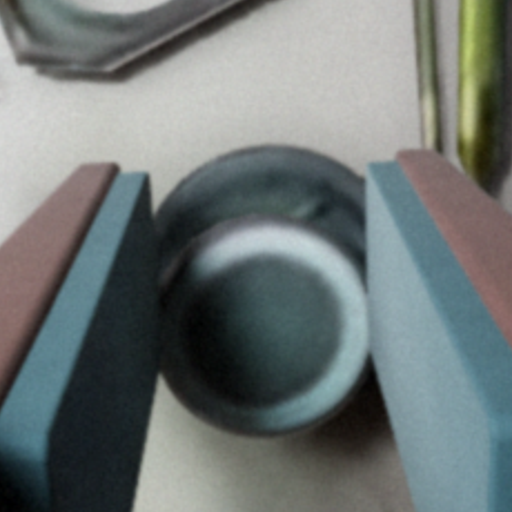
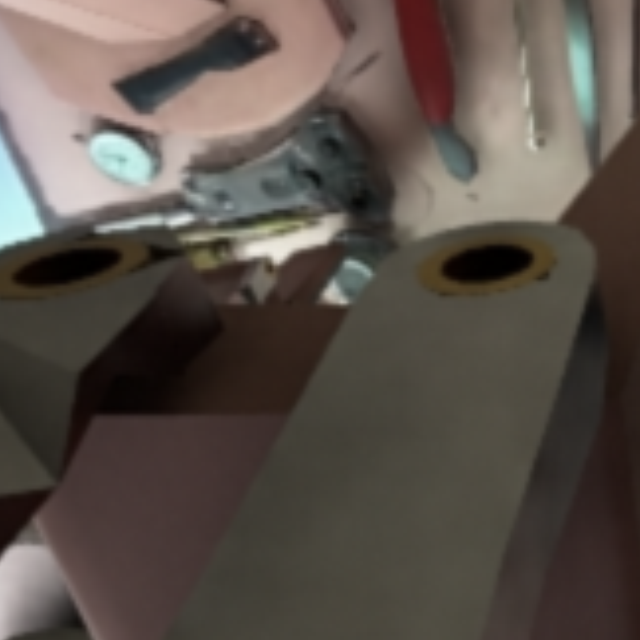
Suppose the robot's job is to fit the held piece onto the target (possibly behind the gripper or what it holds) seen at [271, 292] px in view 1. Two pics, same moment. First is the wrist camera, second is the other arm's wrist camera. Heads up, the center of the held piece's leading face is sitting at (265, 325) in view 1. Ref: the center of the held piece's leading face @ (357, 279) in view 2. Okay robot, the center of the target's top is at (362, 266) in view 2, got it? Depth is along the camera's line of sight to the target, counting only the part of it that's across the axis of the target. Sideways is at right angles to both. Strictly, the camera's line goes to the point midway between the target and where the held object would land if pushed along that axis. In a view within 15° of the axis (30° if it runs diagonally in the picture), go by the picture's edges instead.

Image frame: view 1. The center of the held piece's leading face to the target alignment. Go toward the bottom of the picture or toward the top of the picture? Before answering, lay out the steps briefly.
Leading end at (265, 325), target at (271, 292)
Gap along the axis ≈ 10.1 mm
Pushed straight on, it lands at (269, 305)
Its miss has a component of 13.7 px toward the bottom of the picture
Scale that way ≈ 8.45 px/mm
Offset = 13.7 / 8.45 = 1.6 mm
Answer: up
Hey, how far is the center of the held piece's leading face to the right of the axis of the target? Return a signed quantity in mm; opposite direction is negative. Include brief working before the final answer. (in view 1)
Leading end at (265, 325), target at (271, 292)
Gap along the axis ≈ 10.1 mm
Pushed straight on, it lands at (269, 305)
Its miss has a component of 1.6 px to the left
Scale that way ≈ 8.61 px/mm
Offset = 1.6 / 8.61 = 0.2 mm
Answer: -0.2
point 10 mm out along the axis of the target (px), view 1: (267, 310)
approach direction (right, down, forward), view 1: [0.05, -0.23, 0.97]
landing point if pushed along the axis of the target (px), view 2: (366, 266)
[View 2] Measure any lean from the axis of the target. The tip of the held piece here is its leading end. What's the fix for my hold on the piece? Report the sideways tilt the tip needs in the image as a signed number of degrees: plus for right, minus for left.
-6°
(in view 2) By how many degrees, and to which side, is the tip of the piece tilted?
6° to the right
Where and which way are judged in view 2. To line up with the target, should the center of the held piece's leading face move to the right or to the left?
left
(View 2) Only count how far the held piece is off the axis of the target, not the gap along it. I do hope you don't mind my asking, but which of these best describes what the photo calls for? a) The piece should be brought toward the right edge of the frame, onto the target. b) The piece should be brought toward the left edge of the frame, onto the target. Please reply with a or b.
b
